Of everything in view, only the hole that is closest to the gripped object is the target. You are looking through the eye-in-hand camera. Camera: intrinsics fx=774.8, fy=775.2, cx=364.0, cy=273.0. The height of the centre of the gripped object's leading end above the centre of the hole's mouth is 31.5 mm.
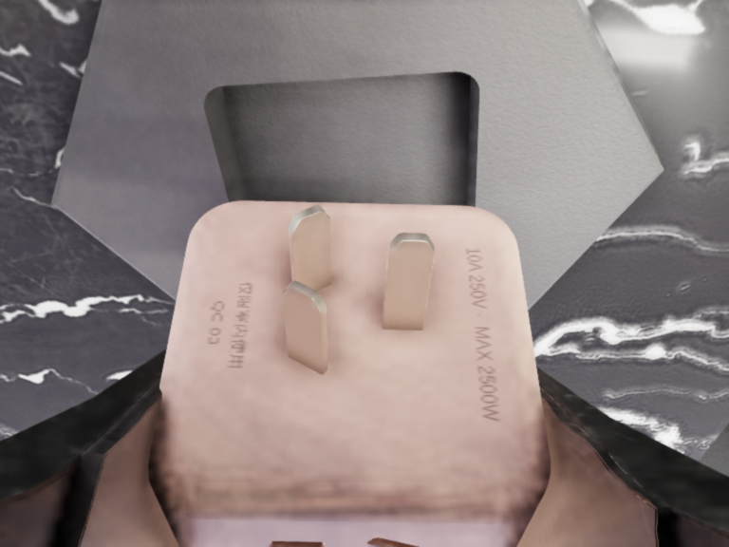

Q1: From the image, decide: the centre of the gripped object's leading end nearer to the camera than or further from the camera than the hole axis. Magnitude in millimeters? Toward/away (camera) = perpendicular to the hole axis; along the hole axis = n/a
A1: Further, 0.5 mm
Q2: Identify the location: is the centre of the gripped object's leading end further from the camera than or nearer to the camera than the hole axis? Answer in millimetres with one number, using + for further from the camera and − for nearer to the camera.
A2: 0.5
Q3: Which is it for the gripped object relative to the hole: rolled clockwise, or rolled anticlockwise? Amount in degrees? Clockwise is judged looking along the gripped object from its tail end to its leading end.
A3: Clockwise, 6°
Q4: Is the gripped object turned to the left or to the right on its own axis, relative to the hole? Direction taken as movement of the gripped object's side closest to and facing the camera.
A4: Right
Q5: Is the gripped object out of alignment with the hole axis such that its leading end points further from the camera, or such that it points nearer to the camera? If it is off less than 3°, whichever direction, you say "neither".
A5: Nearer
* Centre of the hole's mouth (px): (350, 188)
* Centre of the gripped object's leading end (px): (352, 289)
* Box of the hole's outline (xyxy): [198, 70, 480, 280]
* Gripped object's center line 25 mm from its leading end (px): (350, 396)
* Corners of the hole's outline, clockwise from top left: (198, 87), (480, 70), (472, 270), (249, 280)
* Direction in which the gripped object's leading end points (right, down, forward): [0.01, -0.78, 0.62]
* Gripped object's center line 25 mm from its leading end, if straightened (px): (350, 389)
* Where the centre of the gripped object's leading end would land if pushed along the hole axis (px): (354, 190)
